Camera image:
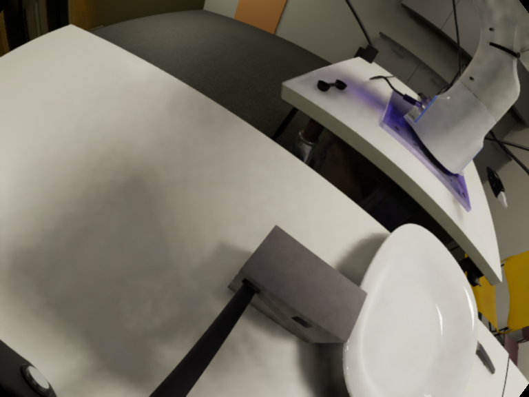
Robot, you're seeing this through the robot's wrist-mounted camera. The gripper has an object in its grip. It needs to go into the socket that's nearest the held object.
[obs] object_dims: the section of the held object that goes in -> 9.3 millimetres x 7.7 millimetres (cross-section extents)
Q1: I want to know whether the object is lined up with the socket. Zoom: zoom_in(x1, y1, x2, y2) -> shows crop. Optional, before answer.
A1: zoom_in(200, 240, 300, 340)
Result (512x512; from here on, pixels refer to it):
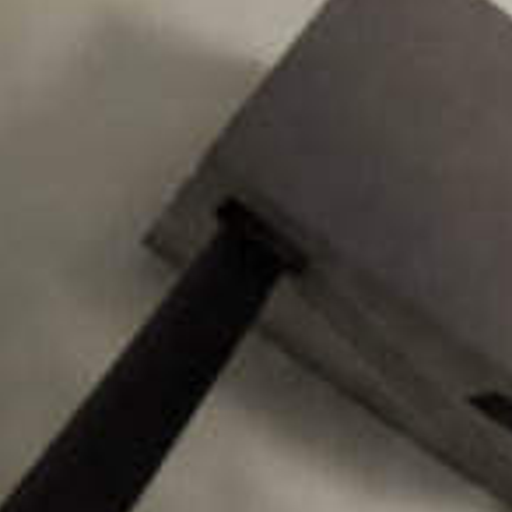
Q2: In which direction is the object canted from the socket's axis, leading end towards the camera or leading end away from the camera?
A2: Away
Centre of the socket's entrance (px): [264, 238]
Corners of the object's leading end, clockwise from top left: [225, 215], [292, 259], [268, 292], [204, 250]
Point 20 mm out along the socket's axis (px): [158, 375]
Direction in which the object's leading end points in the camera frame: [0.39, -0.35, 0.85]
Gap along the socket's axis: 3.3 mm
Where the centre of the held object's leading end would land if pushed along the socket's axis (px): [264, 232]
